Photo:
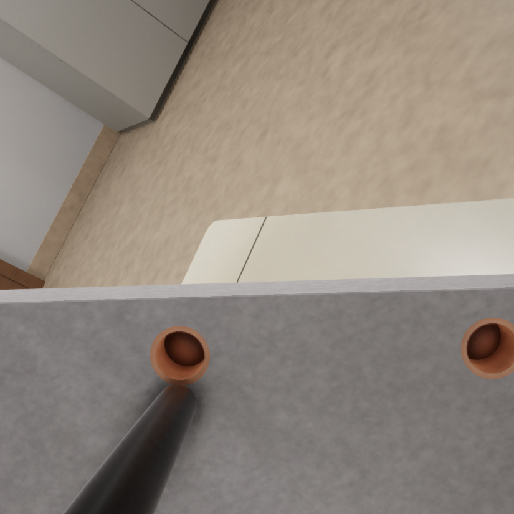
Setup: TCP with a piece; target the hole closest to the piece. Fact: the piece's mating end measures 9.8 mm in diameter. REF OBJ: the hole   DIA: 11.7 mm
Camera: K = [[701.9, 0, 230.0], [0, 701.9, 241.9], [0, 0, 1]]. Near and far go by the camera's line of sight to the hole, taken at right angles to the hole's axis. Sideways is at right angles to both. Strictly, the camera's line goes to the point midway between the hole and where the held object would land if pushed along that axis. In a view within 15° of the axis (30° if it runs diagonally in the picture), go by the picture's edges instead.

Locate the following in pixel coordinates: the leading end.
[178, 401]
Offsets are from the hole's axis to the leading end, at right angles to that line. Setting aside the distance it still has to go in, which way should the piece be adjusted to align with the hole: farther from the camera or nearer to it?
Nearer
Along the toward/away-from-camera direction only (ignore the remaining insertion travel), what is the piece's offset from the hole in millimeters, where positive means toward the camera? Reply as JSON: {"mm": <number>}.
{"mm": -10}
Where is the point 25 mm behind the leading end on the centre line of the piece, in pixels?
[157, 436]
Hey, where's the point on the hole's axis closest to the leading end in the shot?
[178, 357]
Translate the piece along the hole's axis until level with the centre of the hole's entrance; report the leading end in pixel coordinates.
[179, 399]
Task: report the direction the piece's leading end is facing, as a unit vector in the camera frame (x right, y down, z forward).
[0.09, -0.06, 0.99]
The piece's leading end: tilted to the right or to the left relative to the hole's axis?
right
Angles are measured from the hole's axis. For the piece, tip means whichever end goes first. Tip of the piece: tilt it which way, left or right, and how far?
2° to the left
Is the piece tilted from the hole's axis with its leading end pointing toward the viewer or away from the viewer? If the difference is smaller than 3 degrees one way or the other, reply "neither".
neither
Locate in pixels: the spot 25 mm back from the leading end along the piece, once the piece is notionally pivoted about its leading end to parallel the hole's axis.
[160, 438]
